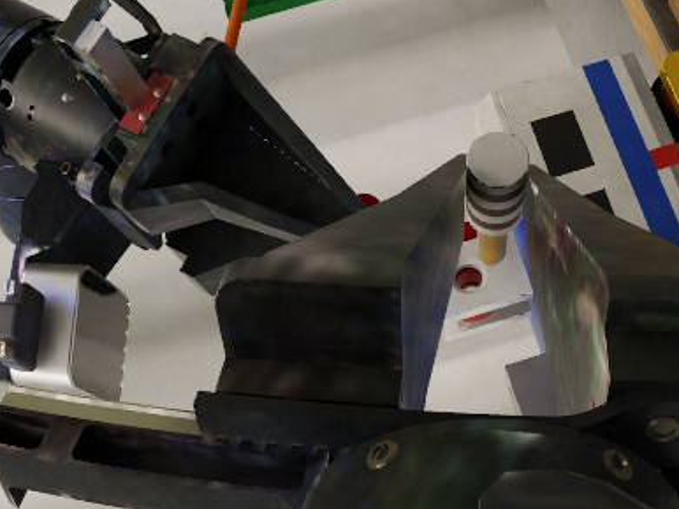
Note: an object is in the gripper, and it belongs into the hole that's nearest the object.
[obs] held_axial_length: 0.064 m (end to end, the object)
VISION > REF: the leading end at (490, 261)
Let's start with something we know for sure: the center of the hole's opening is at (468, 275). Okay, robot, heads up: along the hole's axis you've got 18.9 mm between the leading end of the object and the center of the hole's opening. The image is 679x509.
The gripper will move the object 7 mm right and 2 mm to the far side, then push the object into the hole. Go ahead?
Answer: Not yet. That move goes the wrong way. Shift the object 7 mm left and 2 mm to the far side. Then guide it straight in.

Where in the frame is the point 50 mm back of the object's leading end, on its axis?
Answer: (496, 185)

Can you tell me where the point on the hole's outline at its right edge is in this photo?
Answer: (485, 275)

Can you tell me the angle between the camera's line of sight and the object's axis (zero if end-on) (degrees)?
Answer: 20.7 degrees

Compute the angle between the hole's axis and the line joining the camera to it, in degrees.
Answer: 18.9 degrees

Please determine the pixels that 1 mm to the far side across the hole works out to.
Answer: 3.1

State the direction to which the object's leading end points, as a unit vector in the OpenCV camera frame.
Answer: [-0.01, 0.51, 0.86]

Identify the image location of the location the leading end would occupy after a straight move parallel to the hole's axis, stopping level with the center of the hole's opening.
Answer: (490, 282)

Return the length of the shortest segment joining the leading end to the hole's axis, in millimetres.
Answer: 7 mm
